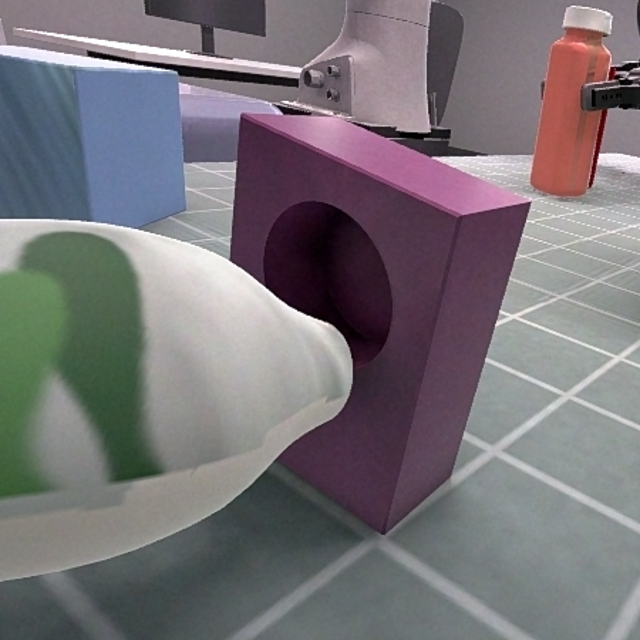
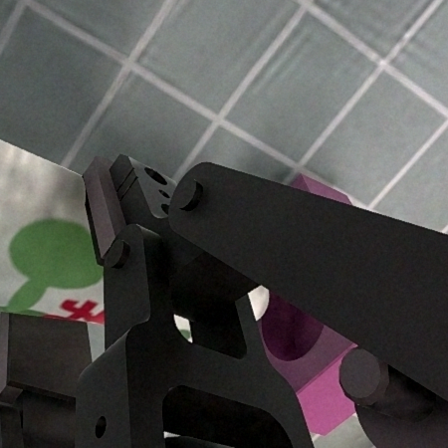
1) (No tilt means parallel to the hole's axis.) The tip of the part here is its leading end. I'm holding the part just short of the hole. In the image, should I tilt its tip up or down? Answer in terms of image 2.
Down

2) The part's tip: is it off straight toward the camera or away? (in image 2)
Away, by 17°.

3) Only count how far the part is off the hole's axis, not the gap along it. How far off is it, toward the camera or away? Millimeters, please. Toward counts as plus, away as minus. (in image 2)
-13 mm

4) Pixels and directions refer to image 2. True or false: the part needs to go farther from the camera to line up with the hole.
False

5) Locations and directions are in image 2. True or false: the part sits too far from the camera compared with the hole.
True
